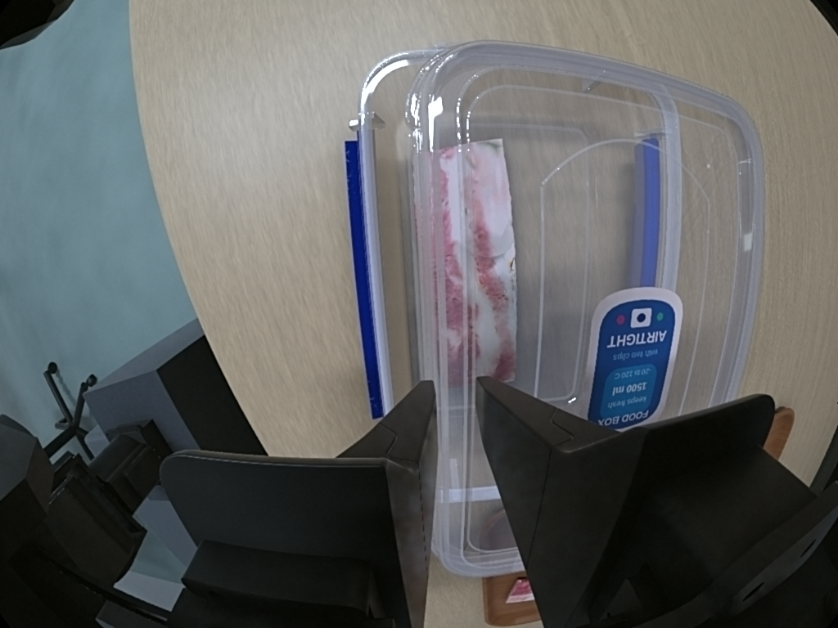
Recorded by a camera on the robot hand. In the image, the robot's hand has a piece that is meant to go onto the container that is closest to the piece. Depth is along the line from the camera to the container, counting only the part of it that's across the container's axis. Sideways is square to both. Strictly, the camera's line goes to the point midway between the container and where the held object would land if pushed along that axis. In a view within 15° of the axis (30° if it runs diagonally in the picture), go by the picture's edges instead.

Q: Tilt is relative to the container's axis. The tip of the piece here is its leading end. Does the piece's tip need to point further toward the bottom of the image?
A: No

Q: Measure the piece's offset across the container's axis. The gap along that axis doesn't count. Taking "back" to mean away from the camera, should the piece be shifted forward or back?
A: forward
